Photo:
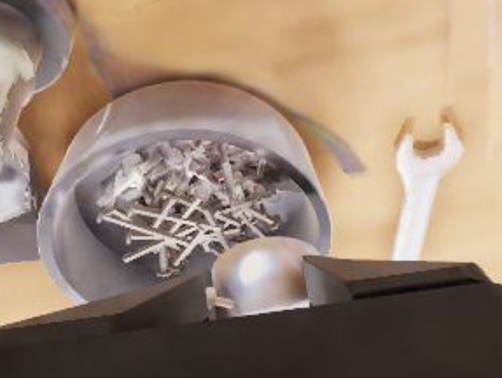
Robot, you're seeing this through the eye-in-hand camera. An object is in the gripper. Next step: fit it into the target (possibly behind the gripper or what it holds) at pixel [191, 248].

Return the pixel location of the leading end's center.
[266, 267]
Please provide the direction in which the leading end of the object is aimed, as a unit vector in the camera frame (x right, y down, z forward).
[-0.13, -0.79, 0.59]
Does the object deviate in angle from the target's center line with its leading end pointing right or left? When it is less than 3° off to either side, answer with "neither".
neither
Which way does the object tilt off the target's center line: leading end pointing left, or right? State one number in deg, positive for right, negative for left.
-1
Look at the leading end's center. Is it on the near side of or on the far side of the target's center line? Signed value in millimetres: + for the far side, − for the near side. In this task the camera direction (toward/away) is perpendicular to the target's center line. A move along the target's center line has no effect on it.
2
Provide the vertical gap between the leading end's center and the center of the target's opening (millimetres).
7
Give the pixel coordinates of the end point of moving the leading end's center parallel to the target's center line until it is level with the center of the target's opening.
[264, 249]
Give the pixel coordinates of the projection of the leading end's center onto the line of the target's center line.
[190, 266]
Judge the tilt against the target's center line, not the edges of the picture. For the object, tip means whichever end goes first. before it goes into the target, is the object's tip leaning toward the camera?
yes
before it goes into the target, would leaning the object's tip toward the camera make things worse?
yes
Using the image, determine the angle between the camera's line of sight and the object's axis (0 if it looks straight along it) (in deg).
59
